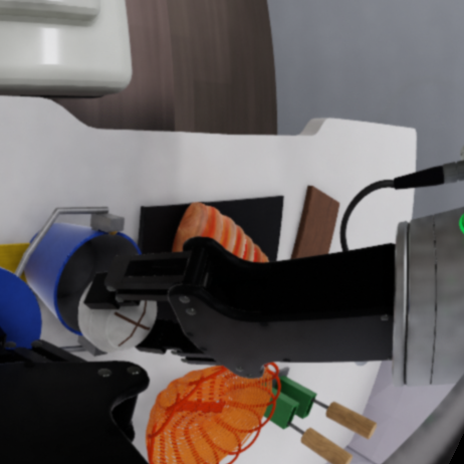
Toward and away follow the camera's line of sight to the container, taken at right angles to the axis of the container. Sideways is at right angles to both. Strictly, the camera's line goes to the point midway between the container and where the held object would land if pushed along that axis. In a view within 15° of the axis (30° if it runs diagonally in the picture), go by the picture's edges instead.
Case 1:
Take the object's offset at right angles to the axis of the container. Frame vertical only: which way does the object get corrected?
Toward the top
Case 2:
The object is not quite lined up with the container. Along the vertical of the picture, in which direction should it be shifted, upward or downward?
Upward
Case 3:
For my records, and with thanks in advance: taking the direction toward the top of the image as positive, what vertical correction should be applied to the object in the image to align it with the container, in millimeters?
+7.7 mm
